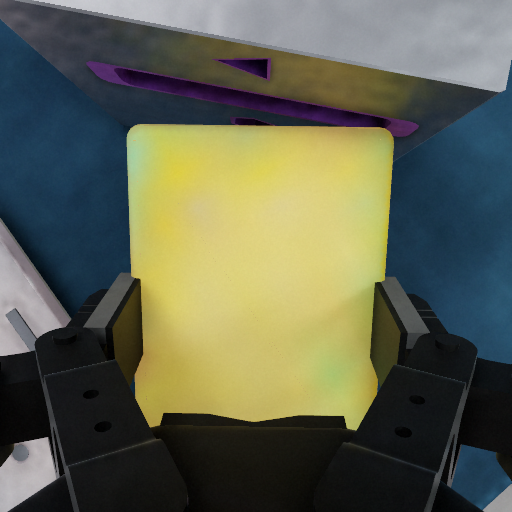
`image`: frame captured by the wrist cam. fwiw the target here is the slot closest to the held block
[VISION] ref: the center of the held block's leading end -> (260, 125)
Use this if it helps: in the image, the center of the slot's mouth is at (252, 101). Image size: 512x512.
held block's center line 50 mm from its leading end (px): (257, 303)
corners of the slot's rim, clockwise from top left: (110, 66), (394, 120), (381, 132), (125, 83)
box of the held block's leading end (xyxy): [133, 122, 389, 127]
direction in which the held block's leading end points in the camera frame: [0.02, -0.97, -0.23]
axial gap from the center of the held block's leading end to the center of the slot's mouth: 0.0058 m
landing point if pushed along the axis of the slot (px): (265, 103)
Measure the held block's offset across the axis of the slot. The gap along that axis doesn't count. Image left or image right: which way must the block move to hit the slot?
Image left
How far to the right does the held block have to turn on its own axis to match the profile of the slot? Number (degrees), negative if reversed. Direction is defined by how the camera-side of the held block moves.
-1.1
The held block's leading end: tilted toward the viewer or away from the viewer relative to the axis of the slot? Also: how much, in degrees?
toward, 11.8°
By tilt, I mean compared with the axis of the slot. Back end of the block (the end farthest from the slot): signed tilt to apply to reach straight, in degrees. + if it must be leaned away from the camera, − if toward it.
-11.8°
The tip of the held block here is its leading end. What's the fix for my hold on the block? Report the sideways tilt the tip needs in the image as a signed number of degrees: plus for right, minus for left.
10.0°
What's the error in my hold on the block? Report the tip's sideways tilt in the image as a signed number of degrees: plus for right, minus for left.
-10.0°
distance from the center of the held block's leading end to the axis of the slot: 0.0034 m
